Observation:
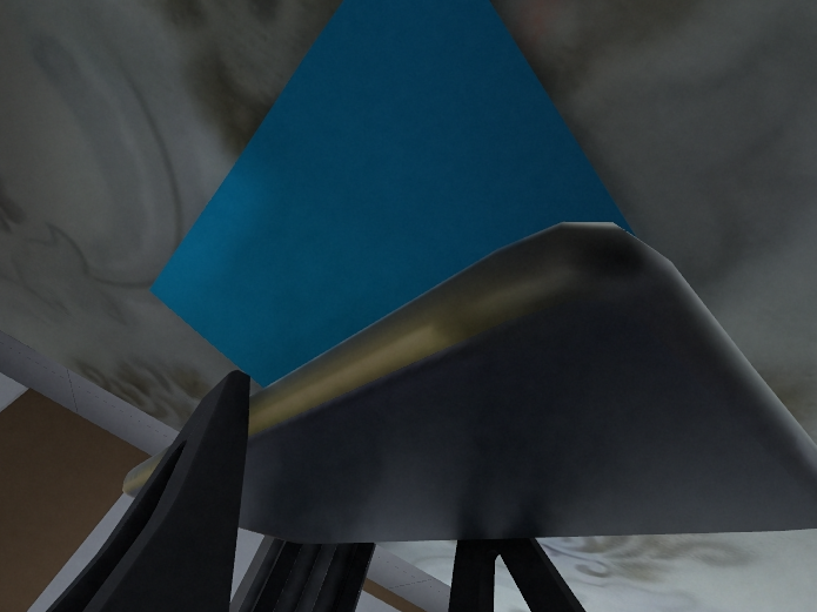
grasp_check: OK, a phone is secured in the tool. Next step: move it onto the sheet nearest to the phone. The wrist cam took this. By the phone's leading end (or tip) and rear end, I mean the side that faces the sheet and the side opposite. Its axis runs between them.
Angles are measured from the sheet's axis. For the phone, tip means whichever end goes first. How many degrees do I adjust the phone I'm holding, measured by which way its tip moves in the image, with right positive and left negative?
14°
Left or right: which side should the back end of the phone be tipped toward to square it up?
Left
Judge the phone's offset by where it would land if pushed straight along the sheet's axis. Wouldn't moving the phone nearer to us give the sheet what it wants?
Yes
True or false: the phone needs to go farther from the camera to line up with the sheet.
False
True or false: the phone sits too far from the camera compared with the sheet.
True
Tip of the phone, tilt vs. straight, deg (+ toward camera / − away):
7°
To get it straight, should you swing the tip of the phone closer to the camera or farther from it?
farther
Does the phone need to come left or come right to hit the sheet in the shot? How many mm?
Left, 24 mm
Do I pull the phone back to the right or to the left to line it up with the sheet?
left
